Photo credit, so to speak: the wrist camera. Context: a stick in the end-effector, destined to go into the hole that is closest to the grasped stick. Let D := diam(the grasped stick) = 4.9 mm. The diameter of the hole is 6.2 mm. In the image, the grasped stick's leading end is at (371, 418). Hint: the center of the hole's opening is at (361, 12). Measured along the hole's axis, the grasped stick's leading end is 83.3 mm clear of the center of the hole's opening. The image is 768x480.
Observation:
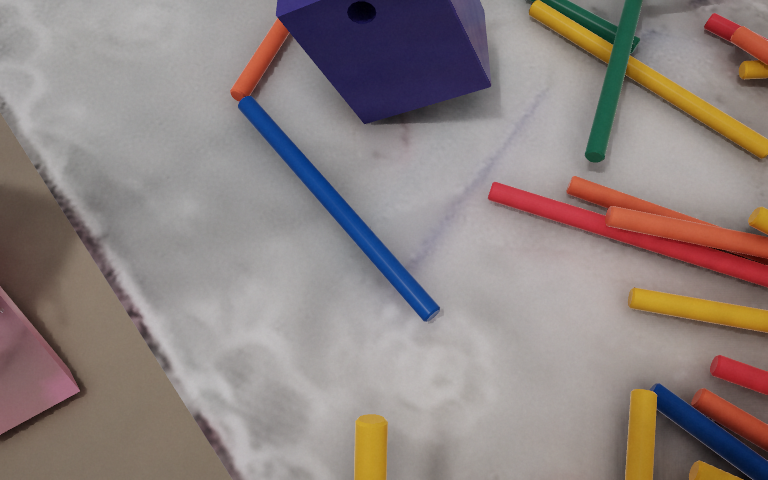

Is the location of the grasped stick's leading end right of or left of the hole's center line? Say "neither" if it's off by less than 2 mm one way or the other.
right

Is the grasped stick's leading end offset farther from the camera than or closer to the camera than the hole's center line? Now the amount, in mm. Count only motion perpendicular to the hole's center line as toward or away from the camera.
0 mm

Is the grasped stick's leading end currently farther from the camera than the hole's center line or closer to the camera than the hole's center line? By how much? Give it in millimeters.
0 mm

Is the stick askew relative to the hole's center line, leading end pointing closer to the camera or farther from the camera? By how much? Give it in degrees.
closer, 31 degrees
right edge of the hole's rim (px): (376, 13)
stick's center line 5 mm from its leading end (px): (370, 451)
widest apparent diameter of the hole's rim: 29 px
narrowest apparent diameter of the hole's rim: 22 px
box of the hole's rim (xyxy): [347, 1, 376, 23]
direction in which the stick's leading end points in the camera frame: [0.02, -1.00, -0.07]
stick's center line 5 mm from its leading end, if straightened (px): (371, 453)
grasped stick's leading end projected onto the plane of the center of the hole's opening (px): (376, 12)
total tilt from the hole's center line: 31 degrees
